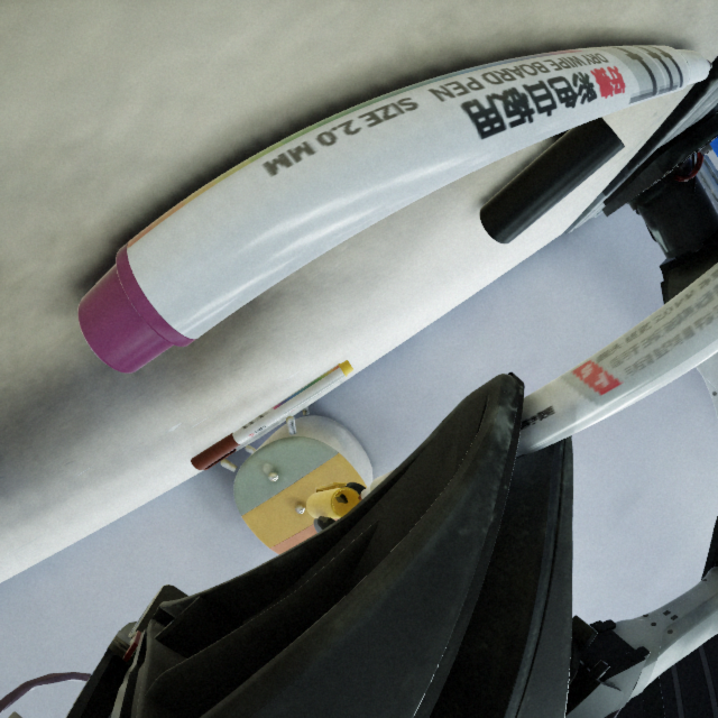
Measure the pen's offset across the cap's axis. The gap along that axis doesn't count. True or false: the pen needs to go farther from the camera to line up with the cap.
False

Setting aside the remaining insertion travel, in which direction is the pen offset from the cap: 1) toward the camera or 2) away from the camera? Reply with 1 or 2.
2

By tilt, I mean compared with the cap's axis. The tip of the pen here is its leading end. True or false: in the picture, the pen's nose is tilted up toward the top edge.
False

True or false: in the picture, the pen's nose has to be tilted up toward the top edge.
True

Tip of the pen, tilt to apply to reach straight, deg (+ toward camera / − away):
-12°

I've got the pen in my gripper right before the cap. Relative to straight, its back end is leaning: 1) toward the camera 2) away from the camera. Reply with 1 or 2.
2

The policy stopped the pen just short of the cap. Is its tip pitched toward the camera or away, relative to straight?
Its tip is pitched toward the camera.

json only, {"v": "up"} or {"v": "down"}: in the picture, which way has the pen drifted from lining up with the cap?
{"v": "up"}
